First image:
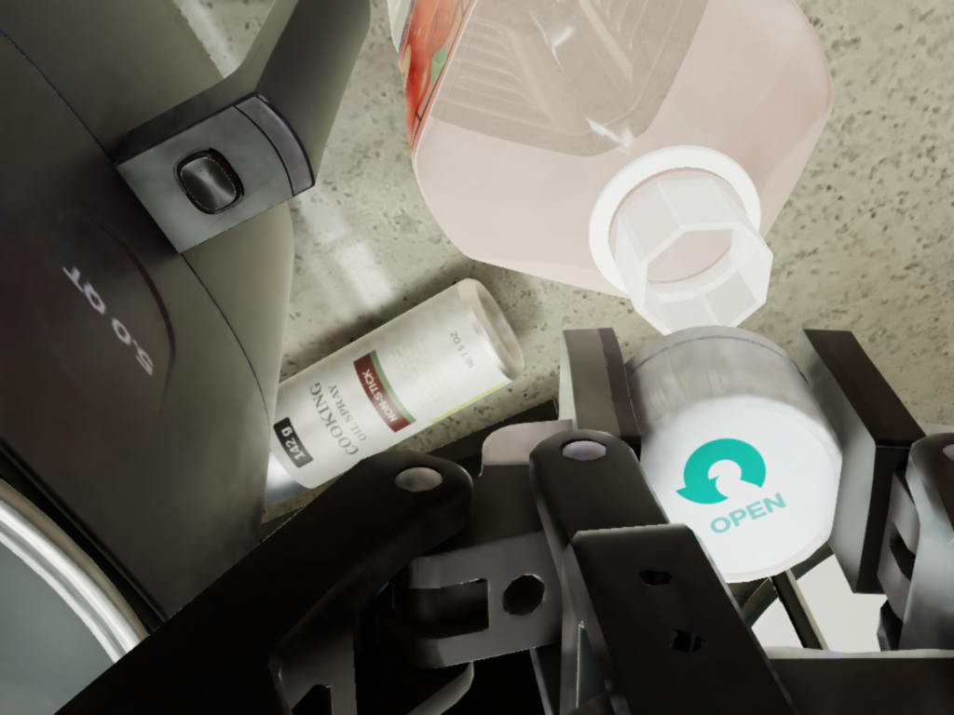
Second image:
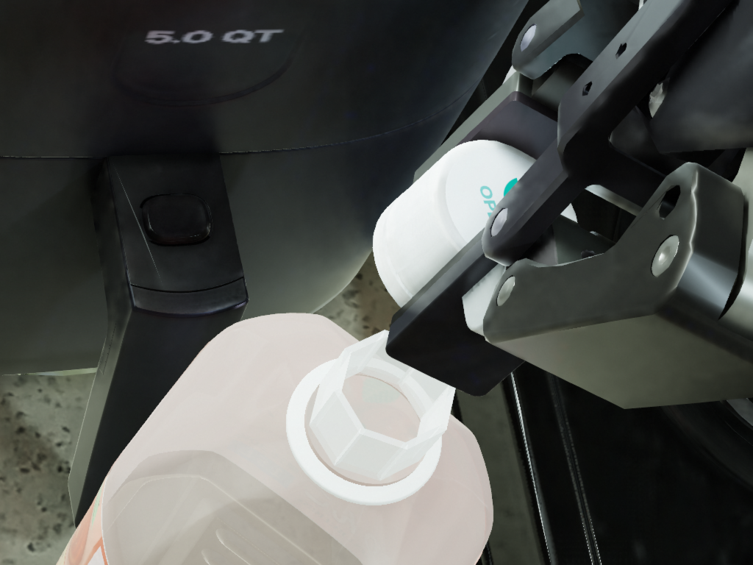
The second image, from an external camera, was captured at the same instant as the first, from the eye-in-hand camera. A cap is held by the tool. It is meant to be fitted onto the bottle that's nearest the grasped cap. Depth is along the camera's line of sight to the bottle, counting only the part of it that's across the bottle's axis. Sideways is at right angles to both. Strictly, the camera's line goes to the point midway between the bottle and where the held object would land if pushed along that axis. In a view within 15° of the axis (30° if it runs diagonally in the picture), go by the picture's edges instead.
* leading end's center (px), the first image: (706, 421)
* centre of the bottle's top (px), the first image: (703, 283)
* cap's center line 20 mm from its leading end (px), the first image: (729, 491)
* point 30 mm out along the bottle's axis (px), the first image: (759, 381)
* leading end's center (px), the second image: (446, 267)
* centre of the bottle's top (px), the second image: (395, 388)
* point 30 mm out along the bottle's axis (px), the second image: (447, 325)
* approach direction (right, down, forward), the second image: [-0.31, 0.43, 0.85]
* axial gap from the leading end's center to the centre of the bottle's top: 34.1 mm
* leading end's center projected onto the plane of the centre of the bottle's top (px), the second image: (388, 342)
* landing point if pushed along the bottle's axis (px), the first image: (651, 304)

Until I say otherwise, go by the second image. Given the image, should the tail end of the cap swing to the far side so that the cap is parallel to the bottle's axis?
no

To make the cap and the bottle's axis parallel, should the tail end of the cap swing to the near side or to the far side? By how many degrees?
near side, 11.0 degrees

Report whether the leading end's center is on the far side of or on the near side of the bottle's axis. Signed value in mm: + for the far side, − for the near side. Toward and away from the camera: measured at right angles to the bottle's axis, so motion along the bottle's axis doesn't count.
7.1

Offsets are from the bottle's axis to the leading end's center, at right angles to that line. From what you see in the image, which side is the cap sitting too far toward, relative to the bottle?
The left

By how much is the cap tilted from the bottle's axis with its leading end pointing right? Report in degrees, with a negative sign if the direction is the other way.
-5.4
